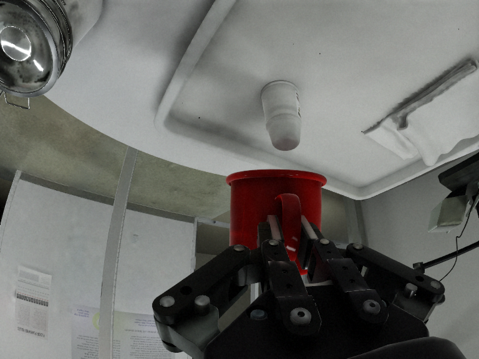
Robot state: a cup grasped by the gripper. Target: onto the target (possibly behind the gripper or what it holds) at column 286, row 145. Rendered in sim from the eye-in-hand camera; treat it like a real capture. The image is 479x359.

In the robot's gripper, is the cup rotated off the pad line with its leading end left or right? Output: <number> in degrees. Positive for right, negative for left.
0

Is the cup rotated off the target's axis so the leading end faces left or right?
right

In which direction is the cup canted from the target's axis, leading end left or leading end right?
right

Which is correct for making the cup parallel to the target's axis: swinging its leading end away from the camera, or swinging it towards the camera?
away

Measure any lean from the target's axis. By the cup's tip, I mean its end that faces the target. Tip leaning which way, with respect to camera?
Toward the camera.
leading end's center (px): [276, 178]
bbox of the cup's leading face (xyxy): [226, 167, 325, 186]
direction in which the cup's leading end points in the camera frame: [0.03, -0.98, 0.17]
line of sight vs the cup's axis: 80°
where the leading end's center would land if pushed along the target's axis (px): [274, 146]
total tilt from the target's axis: 17°
